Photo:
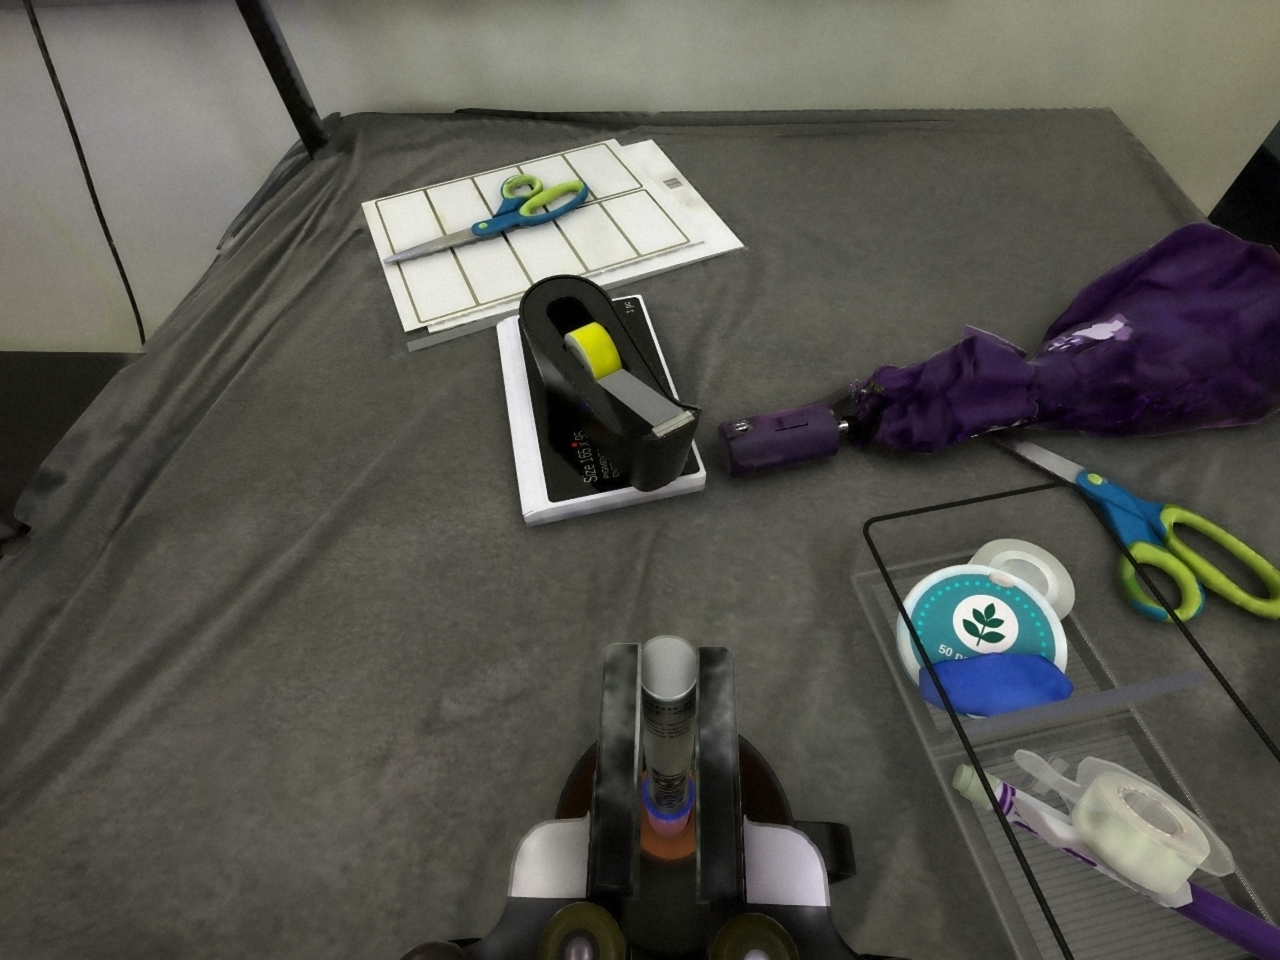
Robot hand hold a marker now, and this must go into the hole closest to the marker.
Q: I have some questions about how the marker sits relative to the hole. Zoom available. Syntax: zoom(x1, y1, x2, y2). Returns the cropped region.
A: zoom(600, 740, 730, 870)
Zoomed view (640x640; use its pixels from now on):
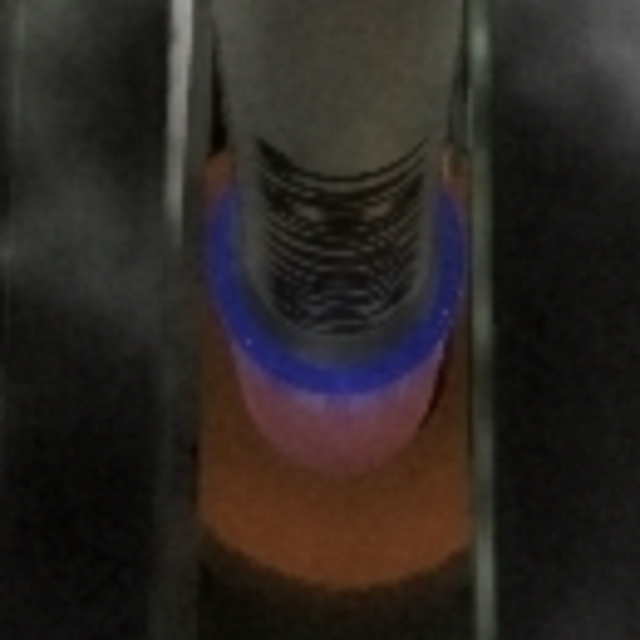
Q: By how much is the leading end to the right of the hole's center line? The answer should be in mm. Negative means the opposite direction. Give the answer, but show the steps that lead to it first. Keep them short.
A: Leading end at [337, 363], hole at [343, 339]
Gap along the axis ≈ 1.5 mm
Pushed straight in, it lands at [336, 366]
Its miss has a component of 7.4 px to the left
Scale that way ≈ 12.46 px/mm
Offset = 7.4 / 12.46 = 0.6 mm
=> -0.6
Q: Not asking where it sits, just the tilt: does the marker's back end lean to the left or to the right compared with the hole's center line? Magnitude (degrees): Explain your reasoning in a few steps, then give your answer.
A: Leading end at [337, 363]
50 mm back along its center line: [336, 242]
If it were straight, that would be at [339, 242]
The difference has a component of 3.0 px to the left
At about 14.98 px/mm, that's 3.0 / 14.98 = 0.2 mm
Its back end leans asin(0.2 / 50) = 0° that way
=> 0°
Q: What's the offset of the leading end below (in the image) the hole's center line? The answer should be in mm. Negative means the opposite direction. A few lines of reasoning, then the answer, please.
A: Leading end at [337, 363], hole at [343, 339]
Gap along the axis ≈ 1.5 mm
Pushed straight in, it lands at [336, 366]
Its miss has a component of 27.7 px toward the bottom of the picture
Scale that way ≈ 13.91 px/mm
Offset = 27.7 / 13.91 = 2.0 mm
=> 2.0
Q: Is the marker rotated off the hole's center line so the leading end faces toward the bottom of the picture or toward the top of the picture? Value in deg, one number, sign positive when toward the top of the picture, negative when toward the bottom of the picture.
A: 0
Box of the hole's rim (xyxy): [235, 221, 452, 461]
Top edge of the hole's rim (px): [340, 220]
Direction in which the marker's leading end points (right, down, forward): [0.04, 0.59, 0.81]
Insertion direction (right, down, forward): [0.03, 0.59, 0.81]
